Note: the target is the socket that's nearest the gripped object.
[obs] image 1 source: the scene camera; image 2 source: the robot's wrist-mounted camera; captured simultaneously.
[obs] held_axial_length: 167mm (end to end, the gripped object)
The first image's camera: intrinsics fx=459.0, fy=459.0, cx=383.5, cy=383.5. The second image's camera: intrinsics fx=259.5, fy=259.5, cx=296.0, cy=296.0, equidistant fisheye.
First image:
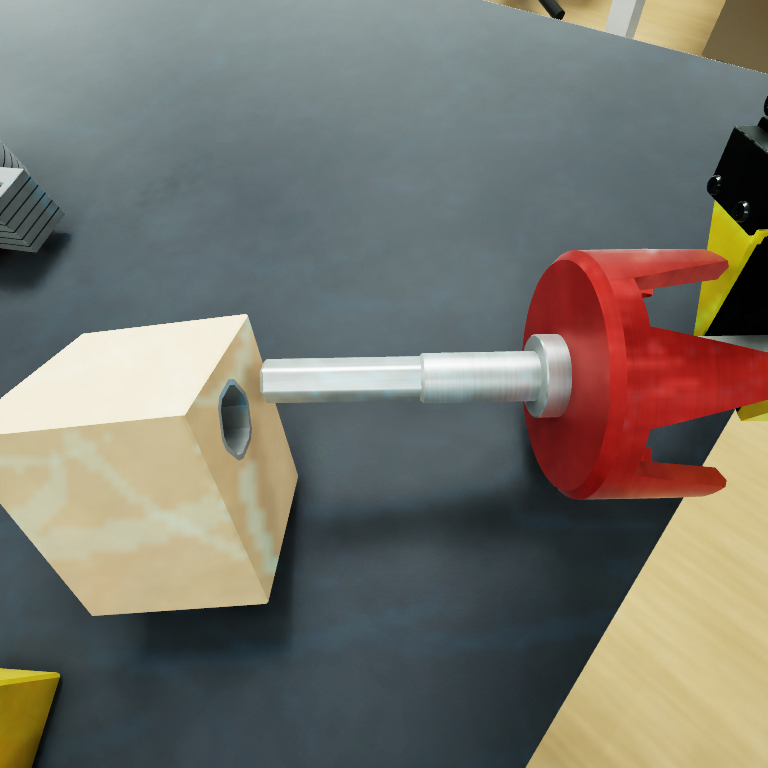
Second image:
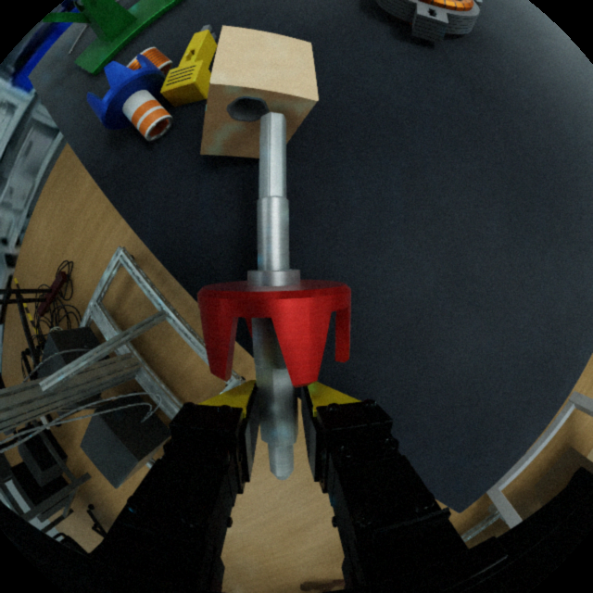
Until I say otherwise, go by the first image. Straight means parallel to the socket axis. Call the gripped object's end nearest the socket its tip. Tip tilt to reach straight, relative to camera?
4.4° away from the camera.
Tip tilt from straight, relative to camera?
4.4° toward the camera.
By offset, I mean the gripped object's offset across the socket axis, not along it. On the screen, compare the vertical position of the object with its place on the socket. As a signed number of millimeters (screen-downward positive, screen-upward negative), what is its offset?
-8.2 mm
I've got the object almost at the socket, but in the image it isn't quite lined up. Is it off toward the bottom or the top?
top
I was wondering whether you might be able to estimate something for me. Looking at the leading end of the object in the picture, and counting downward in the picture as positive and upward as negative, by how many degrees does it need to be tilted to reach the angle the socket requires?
+4.9°
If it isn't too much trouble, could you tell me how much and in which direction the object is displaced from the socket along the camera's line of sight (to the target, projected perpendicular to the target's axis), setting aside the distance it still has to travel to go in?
7.1 mm away from the camera
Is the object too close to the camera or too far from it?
Too far
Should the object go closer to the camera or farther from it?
Closer
